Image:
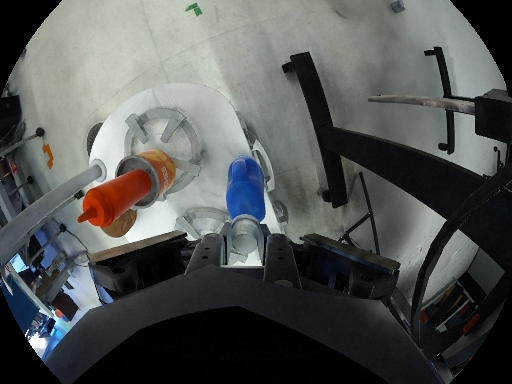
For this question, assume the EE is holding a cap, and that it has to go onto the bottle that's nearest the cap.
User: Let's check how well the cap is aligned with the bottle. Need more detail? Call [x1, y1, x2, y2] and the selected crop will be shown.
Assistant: [190, 170, 290, 270]
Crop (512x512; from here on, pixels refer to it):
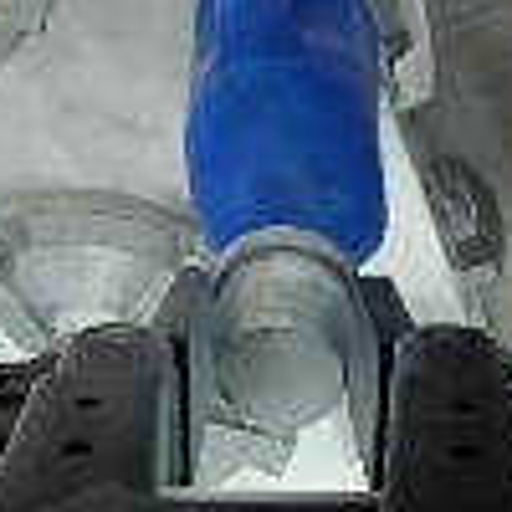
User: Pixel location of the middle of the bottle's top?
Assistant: x=284, y=220
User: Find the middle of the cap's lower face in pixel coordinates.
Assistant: x=283, y=293
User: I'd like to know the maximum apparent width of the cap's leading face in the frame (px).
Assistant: 154 px
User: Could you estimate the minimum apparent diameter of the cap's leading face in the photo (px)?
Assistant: 130 px
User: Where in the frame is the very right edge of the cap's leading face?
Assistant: x=360, y=294
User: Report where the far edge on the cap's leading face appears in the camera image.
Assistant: x=283, y=356
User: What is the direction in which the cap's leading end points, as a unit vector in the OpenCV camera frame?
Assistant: [-0.03, -0.35, 0.93]
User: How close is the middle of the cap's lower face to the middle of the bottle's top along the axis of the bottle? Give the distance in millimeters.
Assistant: 23.4 mm
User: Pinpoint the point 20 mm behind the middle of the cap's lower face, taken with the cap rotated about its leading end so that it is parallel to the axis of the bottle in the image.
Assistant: x=283, y=370
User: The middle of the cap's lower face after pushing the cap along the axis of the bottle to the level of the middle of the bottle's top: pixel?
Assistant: x=283, y=221
